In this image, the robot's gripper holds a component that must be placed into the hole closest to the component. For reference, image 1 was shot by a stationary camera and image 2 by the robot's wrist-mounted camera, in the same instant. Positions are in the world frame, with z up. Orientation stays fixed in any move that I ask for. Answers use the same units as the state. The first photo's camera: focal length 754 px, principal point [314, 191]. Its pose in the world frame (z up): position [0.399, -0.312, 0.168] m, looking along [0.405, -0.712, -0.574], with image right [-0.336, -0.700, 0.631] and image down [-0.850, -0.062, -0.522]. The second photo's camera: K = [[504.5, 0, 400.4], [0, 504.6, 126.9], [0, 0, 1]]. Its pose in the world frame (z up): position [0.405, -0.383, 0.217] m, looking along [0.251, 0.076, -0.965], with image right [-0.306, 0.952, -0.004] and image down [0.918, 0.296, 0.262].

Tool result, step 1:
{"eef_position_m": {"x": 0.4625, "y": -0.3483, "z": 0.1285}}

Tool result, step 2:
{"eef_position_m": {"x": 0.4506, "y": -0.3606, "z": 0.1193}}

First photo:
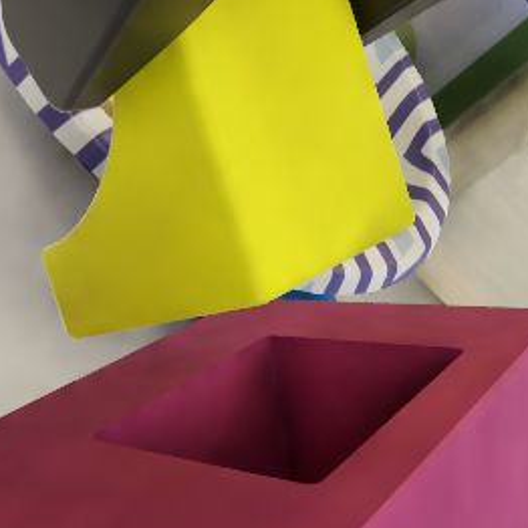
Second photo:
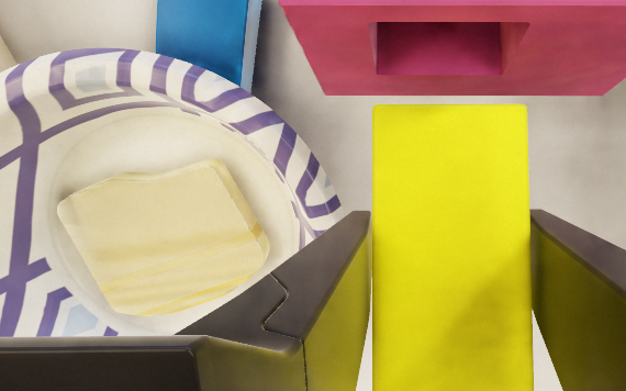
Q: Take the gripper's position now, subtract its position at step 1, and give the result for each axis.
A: {"x": -0.0119, "y": -0.0123, "z": -0.0092}

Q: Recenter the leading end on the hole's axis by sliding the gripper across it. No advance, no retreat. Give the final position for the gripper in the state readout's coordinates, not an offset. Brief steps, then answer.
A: Now at {"x": 0.4506, "y": -0.3606, "z": 0.1193}
Move by {"x": -0.0008, "y": -0.0006, "z": 0.0017}
x: 0.4506 - 0.0008 = 0.4498
y: -0.3606 - 0.0006 = -0.3612
z: 0.1193 + 0.0017 = 0.1210
=> {"x": 0.4498, "y": -0.3612, "z": 0.1210}
